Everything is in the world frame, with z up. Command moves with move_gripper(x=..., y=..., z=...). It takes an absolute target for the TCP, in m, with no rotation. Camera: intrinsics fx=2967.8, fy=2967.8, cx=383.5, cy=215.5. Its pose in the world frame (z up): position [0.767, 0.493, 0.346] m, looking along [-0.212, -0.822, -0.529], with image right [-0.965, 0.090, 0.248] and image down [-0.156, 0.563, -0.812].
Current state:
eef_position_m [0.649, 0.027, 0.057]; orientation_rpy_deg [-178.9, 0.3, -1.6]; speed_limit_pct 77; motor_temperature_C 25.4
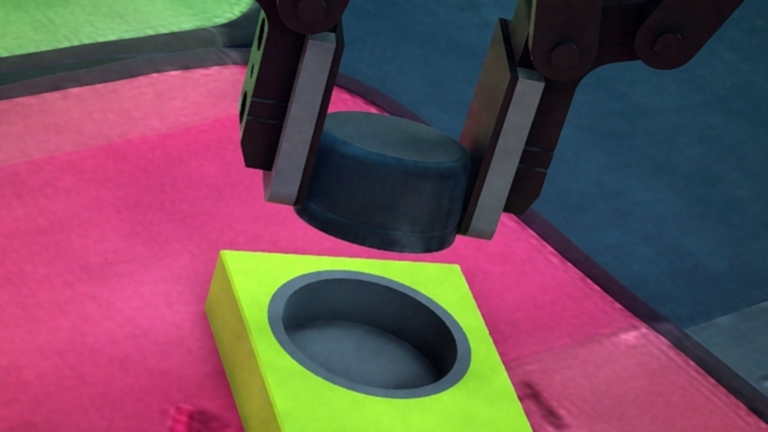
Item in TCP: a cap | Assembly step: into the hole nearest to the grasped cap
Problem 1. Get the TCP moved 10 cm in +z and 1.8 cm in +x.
move_gripper(x=0.667, y=0.027, z=0.157)
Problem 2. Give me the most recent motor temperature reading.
25.4 C
